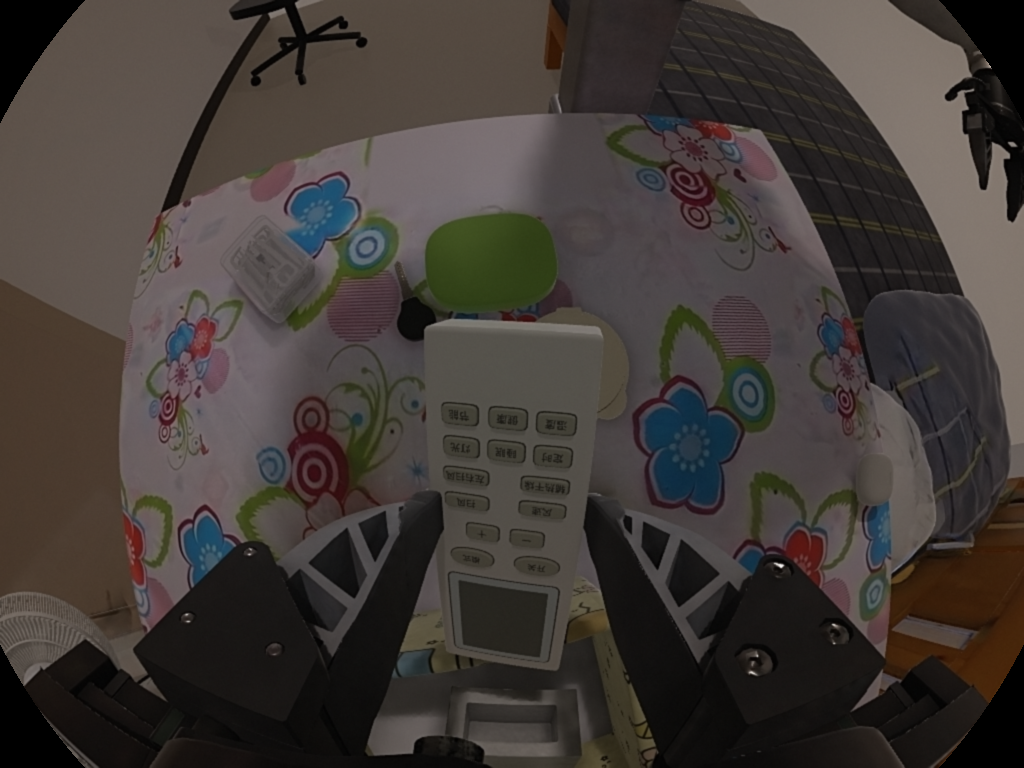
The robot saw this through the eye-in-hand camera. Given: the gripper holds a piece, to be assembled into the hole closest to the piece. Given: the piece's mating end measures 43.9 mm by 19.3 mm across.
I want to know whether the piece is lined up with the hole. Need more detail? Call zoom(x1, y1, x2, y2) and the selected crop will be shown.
zoom(250, 208, 810, 768)
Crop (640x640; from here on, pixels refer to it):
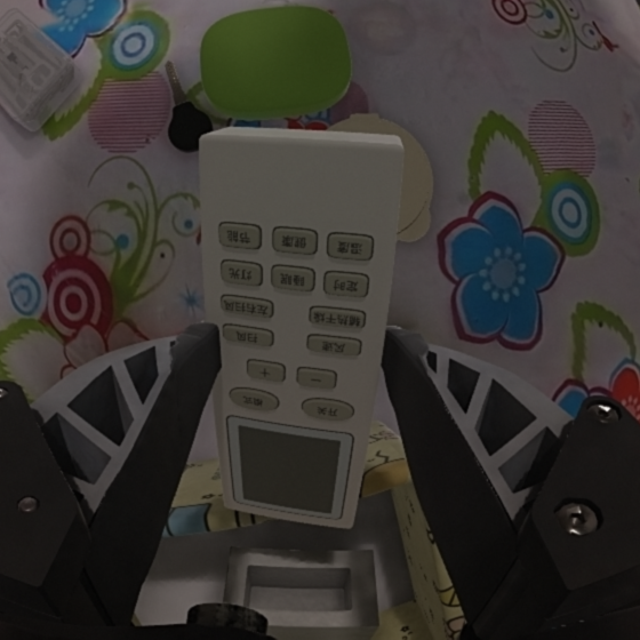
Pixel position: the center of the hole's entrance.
[298, 588]
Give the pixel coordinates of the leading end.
[292, 500]
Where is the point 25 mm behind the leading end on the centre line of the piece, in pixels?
[293, 455]
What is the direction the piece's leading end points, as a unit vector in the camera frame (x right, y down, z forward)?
[-0.03, 0.96, 0.26]
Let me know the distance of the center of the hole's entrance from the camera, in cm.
23.4 cm
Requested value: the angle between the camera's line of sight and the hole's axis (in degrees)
20°
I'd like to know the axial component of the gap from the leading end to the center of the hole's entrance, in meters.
0.0752 m
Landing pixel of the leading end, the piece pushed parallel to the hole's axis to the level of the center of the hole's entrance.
[290, 575]
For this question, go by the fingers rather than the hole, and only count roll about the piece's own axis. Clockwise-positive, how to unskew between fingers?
-11°
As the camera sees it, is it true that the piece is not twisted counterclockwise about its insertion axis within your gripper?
Yes
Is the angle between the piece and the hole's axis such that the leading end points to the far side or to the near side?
near side
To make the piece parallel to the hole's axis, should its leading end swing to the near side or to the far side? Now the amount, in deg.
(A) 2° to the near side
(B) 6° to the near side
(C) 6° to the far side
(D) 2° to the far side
C
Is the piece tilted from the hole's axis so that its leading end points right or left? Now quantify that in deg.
0°
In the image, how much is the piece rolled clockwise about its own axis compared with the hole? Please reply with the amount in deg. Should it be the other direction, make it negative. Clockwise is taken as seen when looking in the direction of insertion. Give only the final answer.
9
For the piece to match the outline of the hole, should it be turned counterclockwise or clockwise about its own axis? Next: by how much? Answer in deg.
counterclockwise, 9°
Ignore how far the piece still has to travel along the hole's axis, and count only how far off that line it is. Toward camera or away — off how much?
7.3 mm away from the camera.
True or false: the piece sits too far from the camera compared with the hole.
True
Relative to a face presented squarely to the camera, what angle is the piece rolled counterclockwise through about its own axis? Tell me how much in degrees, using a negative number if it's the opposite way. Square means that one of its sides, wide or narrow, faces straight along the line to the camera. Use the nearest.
-10
